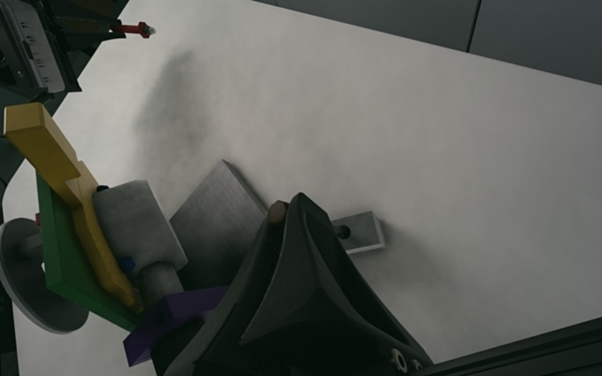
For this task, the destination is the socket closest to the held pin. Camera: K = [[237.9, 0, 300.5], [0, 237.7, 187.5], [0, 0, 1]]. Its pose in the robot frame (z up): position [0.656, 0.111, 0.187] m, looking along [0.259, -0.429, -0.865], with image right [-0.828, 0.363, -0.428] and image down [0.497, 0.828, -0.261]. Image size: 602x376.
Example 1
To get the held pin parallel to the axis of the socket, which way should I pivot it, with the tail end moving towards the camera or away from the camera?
Towards
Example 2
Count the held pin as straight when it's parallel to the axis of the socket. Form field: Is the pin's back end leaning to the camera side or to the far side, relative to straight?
The back end leans 12.2° to the far side.
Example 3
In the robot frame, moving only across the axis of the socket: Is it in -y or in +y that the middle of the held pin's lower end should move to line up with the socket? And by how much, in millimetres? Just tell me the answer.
+y, 1.3 mm
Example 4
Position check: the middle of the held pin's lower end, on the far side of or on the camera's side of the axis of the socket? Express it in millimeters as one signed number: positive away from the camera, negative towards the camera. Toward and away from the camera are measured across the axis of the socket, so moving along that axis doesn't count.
1.6
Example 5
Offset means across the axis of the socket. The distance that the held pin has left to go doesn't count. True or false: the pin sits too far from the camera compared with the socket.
True
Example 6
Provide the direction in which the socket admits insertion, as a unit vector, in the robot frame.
[0.00, 0.00, -1.00]
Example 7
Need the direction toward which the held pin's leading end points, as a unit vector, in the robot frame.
[-0.18, 0.12, -0.98]
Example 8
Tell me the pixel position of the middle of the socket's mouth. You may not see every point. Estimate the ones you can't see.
(343, 232)
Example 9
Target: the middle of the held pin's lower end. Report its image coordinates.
(340, 230)
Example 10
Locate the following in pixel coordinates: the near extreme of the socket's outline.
(350, 234)
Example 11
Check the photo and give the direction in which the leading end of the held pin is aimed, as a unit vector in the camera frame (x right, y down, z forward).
[0.61, 0.27, 0.75]
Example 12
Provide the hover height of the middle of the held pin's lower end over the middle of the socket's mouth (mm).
2.7 mm
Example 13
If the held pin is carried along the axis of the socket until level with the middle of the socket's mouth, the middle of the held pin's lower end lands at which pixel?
(341, 231)
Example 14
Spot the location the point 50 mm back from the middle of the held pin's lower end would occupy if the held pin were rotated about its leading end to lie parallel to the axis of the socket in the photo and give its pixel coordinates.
(309, 219)
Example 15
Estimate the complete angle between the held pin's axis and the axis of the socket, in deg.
12.4°
